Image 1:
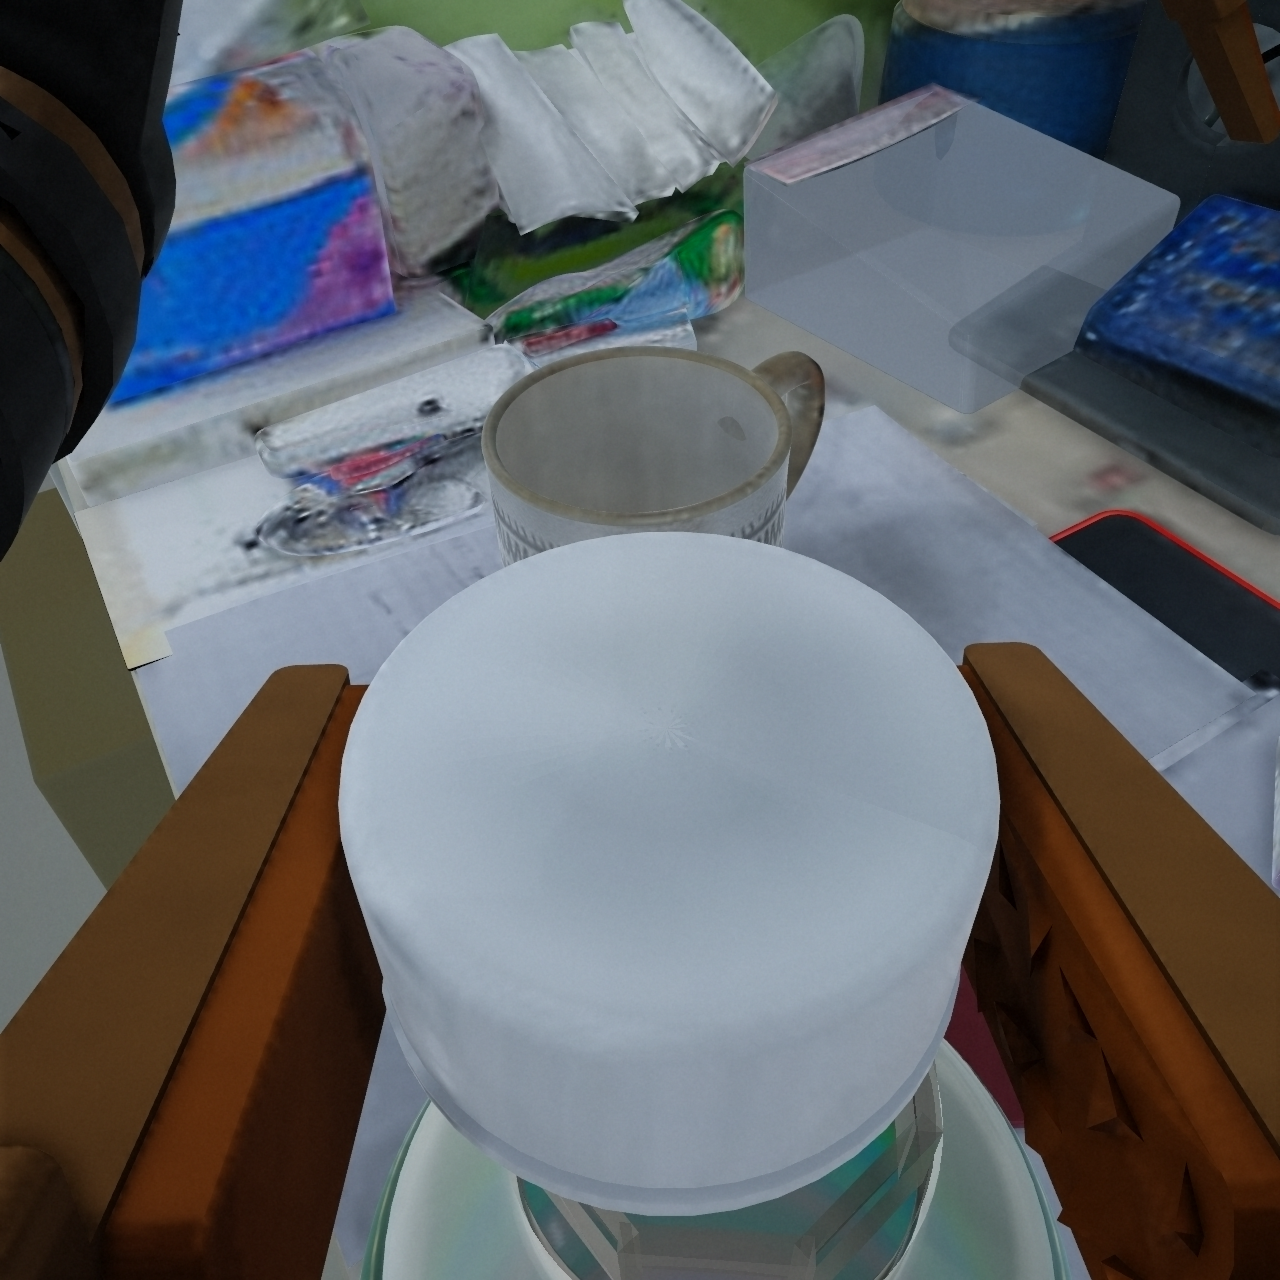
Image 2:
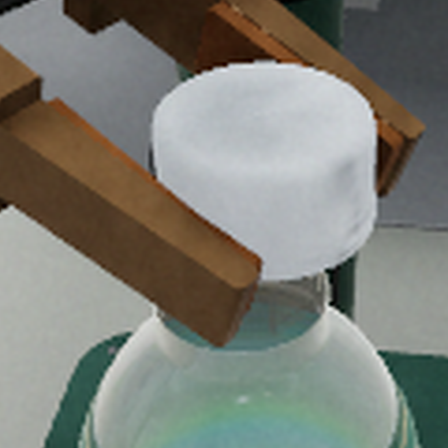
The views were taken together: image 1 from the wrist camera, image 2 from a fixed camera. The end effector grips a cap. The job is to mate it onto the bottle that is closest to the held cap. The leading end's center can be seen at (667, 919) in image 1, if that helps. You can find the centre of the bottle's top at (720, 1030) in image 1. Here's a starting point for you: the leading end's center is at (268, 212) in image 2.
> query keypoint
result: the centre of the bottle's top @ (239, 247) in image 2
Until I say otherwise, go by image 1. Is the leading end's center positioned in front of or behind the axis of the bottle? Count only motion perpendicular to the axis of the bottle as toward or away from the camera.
Behind
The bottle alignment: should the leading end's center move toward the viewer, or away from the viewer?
Toward
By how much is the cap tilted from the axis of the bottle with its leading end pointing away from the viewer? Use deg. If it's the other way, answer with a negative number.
0
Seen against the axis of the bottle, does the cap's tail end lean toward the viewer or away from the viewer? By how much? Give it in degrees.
0°
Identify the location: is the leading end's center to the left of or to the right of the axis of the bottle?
Left
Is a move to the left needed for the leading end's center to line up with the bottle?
No
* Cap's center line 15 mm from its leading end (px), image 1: (666, 743)
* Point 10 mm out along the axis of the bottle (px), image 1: (724, 938)
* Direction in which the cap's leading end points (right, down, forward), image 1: [0.02, 0.70, 0.71]
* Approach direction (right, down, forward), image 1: [0.03, 0.71, 0.71]
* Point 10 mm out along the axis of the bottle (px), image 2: (235, 191)
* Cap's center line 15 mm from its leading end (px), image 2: (264, 121)
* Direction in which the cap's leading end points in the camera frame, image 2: [-0.04, 0.71, 0.70]
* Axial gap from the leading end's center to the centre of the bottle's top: 6.3 mm
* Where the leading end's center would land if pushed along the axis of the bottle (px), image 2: (269, 246)
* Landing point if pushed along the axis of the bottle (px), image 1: (668, 976)
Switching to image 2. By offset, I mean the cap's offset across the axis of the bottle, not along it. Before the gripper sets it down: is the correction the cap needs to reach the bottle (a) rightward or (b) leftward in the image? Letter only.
b
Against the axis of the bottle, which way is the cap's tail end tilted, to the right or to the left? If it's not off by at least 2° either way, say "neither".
neither
